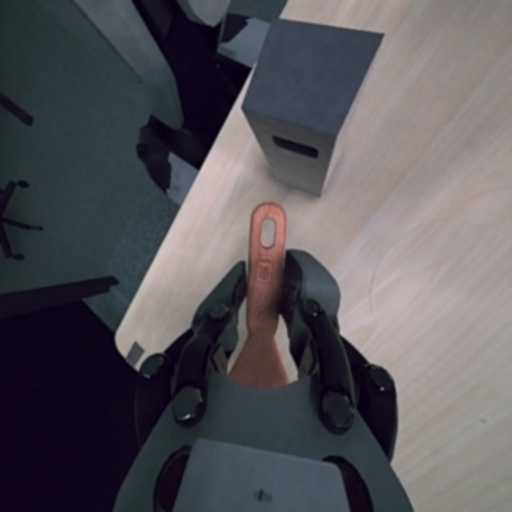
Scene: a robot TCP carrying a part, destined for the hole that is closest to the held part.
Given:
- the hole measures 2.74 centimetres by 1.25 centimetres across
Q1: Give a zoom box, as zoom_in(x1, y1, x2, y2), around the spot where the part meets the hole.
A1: zoom_in(170, 60, 430, 320)
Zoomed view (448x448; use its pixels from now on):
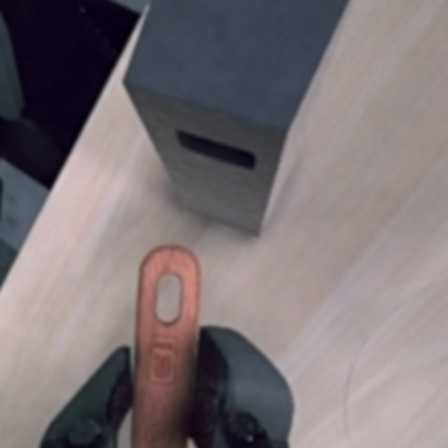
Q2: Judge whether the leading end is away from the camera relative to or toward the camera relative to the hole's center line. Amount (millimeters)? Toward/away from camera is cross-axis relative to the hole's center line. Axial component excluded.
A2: Away, 15.2 mm
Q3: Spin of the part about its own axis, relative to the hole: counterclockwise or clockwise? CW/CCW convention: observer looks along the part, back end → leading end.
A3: Clockwise
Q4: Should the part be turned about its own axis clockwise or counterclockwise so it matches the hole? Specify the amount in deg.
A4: Counterclockwise, 14°
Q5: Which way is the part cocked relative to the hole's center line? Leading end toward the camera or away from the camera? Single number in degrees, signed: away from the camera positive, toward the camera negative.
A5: 1
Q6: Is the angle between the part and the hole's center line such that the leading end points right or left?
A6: Left
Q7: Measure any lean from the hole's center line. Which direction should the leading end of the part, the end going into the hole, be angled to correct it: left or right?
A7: right
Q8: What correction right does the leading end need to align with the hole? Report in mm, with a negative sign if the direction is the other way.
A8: 1.1
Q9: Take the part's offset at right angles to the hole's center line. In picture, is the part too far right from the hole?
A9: No
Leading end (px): (171, 245)
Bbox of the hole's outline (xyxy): [175, 130, 256, 169]
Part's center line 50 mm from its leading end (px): (163, 368)
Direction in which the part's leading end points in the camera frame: [0.06, -0.98, -0.17]
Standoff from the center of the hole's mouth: 31.1 mm
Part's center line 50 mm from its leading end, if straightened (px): (124, 358)
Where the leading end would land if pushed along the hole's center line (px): (205, 165)
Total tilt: 20°
